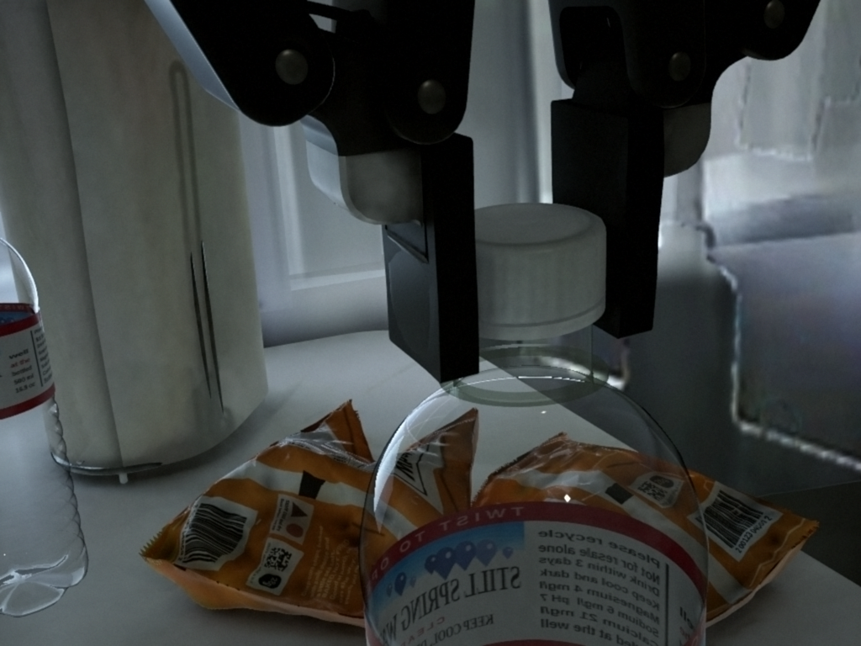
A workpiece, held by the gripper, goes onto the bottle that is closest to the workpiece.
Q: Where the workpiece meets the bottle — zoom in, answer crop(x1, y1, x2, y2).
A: crop(410, 160, 740, 490)
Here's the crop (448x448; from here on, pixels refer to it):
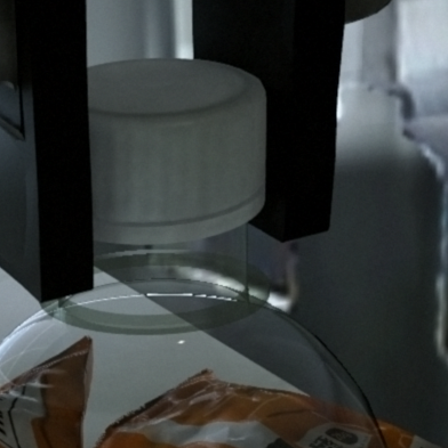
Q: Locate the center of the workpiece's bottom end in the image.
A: (150, 197)
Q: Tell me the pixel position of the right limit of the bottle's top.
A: (270, 278)
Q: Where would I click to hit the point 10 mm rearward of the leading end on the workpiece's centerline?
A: (149, 122)
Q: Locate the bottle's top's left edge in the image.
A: (37, 285)
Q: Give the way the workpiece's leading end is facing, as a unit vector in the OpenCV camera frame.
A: [0.05, 0.92, 0.40]
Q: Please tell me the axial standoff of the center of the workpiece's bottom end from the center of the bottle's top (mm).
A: 11
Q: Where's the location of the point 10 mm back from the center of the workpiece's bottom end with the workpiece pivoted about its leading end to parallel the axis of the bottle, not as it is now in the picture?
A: (147, 120)
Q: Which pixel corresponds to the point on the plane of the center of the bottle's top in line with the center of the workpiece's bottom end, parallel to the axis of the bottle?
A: (153, 283)
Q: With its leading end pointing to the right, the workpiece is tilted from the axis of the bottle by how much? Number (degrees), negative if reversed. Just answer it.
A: -1
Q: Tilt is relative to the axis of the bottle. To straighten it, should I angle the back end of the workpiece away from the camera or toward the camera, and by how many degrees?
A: Away from the camera, 7 degrees
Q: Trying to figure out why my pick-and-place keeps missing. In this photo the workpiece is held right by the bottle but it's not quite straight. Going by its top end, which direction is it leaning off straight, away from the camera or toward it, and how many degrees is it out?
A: Toward the camera, 7°
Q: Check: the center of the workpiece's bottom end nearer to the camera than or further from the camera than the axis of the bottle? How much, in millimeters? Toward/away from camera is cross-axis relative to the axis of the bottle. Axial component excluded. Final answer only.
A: 0 mm
